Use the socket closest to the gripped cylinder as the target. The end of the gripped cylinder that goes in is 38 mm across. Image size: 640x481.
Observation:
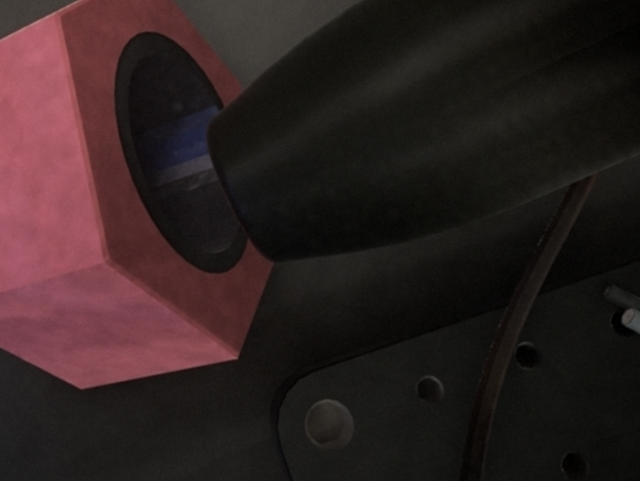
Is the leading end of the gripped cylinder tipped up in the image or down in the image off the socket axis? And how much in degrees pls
7 degrees down

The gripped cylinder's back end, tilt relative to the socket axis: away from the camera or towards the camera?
away

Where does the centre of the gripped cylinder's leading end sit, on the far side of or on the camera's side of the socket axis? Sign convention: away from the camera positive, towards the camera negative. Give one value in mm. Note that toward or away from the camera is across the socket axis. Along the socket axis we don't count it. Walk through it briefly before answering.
Leading end at (235, 195), socket at (190, 149)
Gap along the axis ≈ 13.8 mm
Pushed straight in, it lands at (164, 216)
Its miss has a component of 45.7 px towards the camera
Scale that way ≈ 2.56 px/mm
Offset = 45.7 / 2.56 = 17.9 mm
So: -17.9
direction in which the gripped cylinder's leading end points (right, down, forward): [-0.88, 0.43, 0.18]
